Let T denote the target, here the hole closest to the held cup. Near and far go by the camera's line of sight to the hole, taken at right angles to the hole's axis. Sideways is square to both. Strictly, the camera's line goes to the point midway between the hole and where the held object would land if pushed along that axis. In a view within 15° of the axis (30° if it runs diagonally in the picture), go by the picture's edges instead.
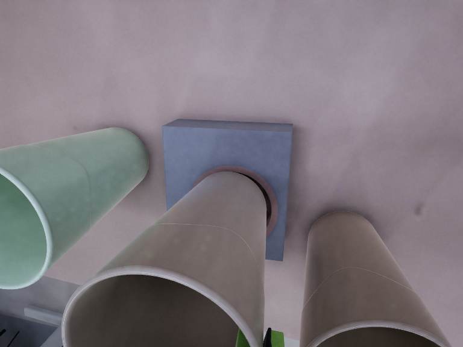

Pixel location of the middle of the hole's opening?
(232, 208)
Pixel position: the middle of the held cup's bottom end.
(229, 206)
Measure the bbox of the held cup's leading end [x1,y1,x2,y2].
[193, 171, 266, 239]
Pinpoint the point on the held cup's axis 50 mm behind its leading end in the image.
(216, 233)
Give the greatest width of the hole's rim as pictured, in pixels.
78 px
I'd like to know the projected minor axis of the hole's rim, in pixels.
69 px
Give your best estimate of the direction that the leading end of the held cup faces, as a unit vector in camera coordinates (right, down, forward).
[0.19, -0.31, 0.93]
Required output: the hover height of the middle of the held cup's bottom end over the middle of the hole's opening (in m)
0.0053 m
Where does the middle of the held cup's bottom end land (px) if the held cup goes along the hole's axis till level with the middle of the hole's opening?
(230, 203)
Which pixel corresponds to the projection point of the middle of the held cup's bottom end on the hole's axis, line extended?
(231, 211)
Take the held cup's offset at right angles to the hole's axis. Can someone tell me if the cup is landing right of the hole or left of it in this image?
It's landing left of it.
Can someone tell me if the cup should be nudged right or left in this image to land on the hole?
It should be nudged right.
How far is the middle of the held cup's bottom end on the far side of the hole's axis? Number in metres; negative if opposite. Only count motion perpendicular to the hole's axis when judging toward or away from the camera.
-0.0035
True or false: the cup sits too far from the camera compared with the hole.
False
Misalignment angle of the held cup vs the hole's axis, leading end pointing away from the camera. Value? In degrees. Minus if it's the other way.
0
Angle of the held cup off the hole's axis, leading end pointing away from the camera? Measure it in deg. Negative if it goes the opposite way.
0
